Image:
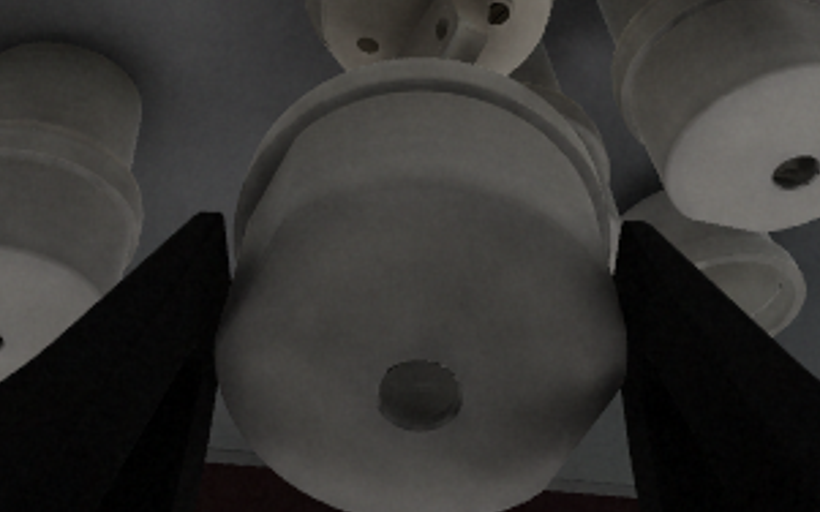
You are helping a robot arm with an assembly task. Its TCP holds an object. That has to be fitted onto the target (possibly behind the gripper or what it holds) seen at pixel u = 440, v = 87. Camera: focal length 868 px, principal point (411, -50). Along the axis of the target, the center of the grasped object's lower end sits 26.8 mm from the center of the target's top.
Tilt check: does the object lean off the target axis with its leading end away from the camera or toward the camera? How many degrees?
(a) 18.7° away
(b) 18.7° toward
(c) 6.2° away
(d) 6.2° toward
a
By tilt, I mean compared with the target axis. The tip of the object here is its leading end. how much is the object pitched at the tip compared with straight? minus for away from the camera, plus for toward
-18.7°
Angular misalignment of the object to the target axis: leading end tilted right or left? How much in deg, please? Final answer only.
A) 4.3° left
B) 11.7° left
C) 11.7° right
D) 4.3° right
D
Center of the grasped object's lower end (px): (421, 223)
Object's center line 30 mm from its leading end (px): (419, 387)
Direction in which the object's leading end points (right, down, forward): [0.02, -0.28, 0.96]
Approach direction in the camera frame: [-0.10, -0.56, 0.82]
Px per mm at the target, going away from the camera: 4.4
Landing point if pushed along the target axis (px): (404, 91)
